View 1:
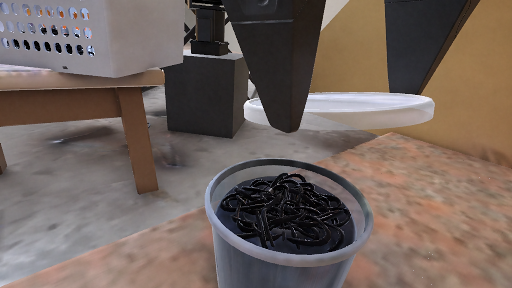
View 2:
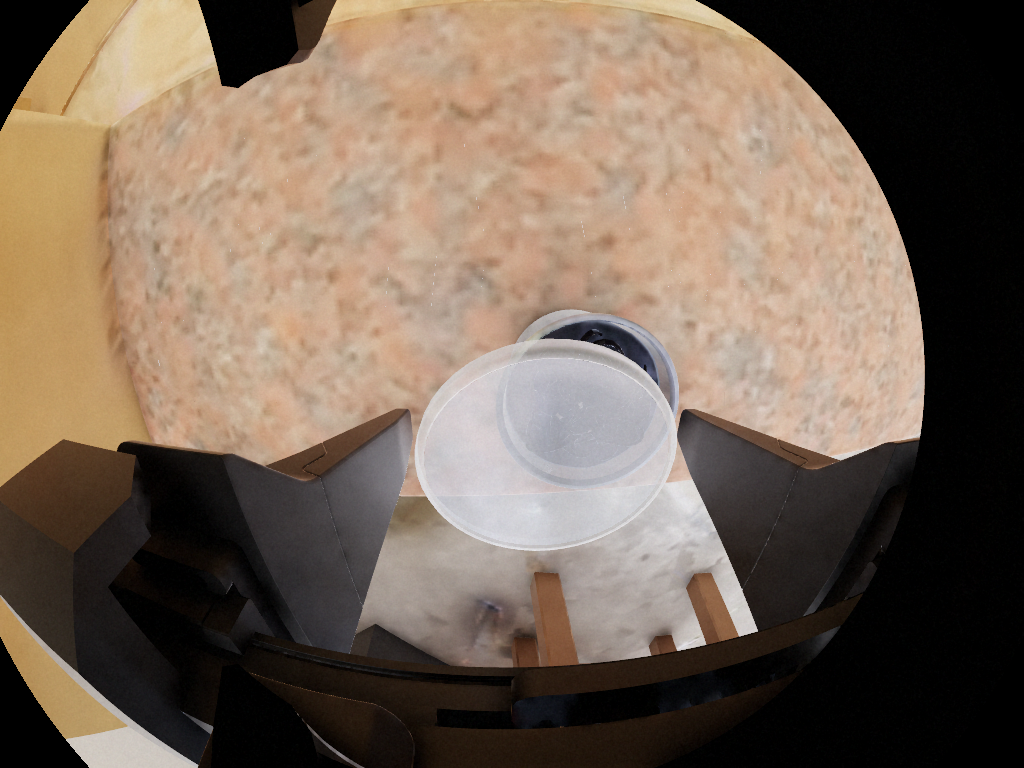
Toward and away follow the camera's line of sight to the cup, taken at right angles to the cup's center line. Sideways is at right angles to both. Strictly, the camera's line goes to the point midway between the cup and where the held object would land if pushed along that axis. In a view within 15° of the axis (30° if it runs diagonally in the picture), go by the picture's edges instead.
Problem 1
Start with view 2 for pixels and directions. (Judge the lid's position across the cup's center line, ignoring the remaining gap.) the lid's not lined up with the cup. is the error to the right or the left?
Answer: to the left
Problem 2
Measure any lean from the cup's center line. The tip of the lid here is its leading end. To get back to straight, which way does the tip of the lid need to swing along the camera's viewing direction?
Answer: Away from the camera
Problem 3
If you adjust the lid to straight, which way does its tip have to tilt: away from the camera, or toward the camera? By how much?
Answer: Away from the camera, 10 degrees
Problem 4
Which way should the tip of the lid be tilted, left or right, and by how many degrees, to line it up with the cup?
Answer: Left, 4 degrees
